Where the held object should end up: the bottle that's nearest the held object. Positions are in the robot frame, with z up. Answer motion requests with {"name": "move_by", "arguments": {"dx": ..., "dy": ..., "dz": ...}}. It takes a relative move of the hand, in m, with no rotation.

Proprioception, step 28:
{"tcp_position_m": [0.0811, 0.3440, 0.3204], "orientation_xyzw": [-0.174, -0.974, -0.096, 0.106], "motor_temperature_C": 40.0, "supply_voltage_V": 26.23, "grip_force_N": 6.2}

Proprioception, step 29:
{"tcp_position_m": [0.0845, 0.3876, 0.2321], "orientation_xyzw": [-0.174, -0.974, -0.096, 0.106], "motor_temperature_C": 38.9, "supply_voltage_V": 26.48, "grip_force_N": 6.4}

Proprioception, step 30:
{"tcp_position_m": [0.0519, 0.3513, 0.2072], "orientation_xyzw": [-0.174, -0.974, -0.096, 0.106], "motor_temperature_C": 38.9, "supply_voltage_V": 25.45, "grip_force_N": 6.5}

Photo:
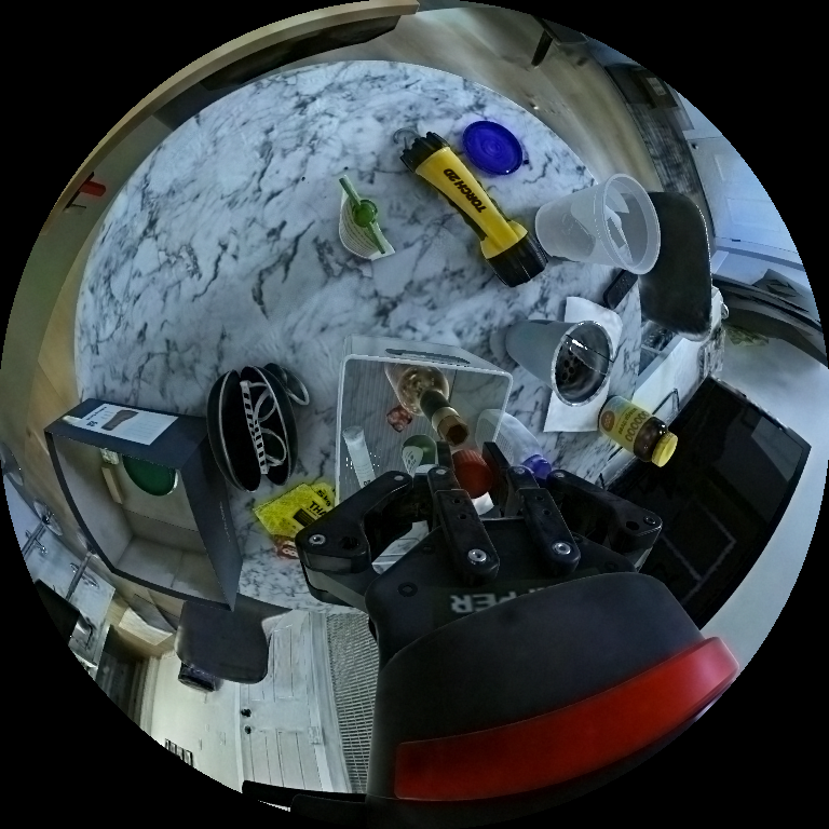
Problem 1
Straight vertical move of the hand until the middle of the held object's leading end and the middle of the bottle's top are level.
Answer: {"name": "move_by", "arguments": {"dx": 0.0000, "dy": 0.0000, "dz": -0.0321}}

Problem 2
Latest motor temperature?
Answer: 38.9 C

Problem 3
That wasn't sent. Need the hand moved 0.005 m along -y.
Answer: {"name": "move_by", "arguments": {"dx": 0.0000, "dy": -0.0050, "dz": 0.0000}}
